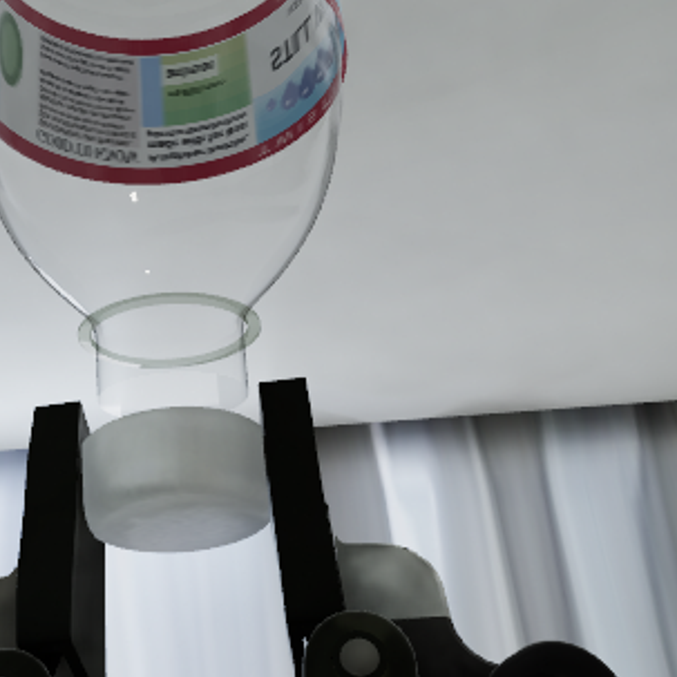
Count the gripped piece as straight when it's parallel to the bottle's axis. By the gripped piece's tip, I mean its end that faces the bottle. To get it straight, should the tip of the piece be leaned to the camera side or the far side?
Lean it 8° to the camera side.
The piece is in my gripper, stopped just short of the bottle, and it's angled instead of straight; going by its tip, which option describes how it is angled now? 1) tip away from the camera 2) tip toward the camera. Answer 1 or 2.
1
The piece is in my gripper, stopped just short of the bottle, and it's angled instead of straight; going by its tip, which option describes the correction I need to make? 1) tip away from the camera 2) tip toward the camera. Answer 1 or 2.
2
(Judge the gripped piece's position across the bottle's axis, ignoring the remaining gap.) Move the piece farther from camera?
No
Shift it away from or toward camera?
Toward
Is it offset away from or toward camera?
Away
